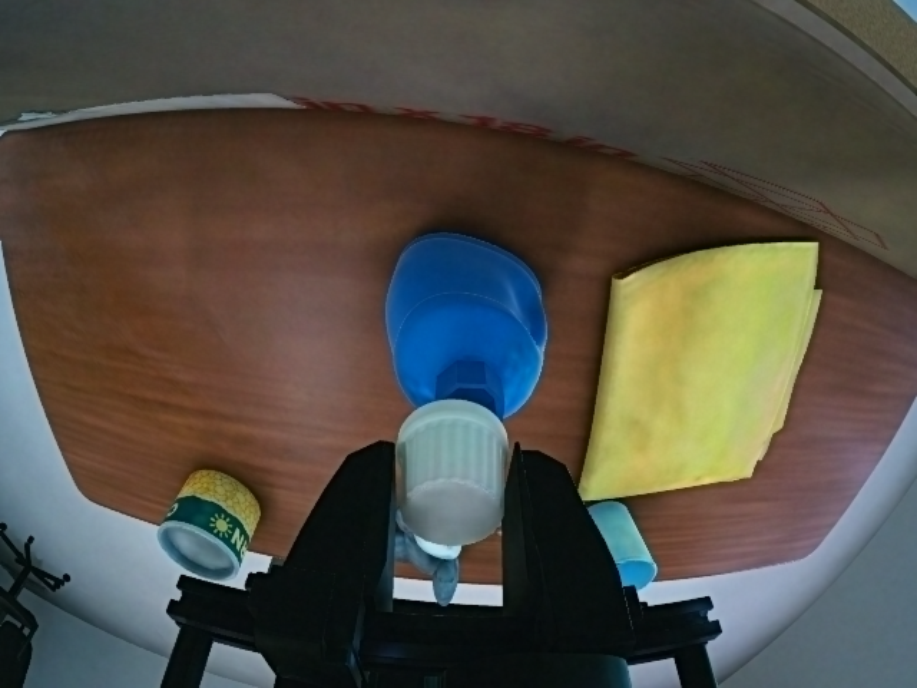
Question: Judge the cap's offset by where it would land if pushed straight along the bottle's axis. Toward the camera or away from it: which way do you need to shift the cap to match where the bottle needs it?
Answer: Away
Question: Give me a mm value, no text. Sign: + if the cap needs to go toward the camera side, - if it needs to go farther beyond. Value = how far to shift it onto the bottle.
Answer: -5
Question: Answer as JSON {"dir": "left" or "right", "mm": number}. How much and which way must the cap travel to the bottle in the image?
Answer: {"dir": "right", "mm": 4}
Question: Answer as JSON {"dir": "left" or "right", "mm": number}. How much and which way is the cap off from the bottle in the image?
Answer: {"dir": "left", "mm": 4}
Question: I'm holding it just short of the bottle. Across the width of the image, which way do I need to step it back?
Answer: To the right.
